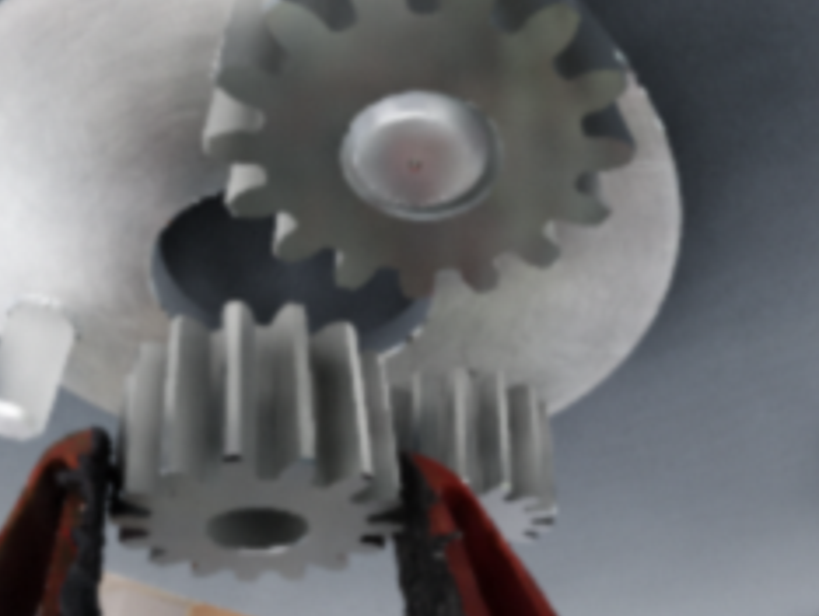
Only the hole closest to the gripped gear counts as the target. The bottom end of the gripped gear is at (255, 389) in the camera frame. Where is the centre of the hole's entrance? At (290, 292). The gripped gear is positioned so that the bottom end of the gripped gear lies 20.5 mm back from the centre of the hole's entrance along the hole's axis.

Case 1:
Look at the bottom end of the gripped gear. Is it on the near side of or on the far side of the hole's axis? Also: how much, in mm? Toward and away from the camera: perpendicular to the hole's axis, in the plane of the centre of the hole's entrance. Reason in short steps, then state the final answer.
Leading end at (255, 389), hole at (290, 292)
Gap along the axis ≈ 20.5 mm
Pushed straight in, it lands at (269, 293)
Its miss has a component of 3.0 px to the far side
Scale that way ≈ 3.56 px/mm
Offset = 3.0 / 3.56 = 0.8 mm
So: Far side, 0.8 mm
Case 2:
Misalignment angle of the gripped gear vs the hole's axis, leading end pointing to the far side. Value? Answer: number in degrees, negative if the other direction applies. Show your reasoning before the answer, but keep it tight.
If it were straight, the gripped gear would be seen about 59° from end-on
It's seen about 54° from end-on
Its back end leans 59 - 54 = 5° to the near side, so its leading end points to the far side
So: +5
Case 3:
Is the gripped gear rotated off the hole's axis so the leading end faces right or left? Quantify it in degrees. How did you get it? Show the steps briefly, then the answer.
Leading end at (255, 389)
20 mm back along its center line: (256, 500)
If it were straight, that would be at (238, 503)
The difference has a component of 17.5 px right
At about 6.76 px/mm, that's 17.5 / 6.76 = 2.6 mm
Its back end leans asin(2.6 / 20) = 7° that way, so its leading end points left
So: Left, 7°
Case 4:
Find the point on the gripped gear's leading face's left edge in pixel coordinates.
(125, 386)
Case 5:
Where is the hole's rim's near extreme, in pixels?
(304, 185)
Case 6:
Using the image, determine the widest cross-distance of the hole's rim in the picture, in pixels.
283 px
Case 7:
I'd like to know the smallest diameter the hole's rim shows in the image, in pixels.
184 px
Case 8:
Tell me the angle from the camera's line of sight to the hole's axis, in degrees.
50°
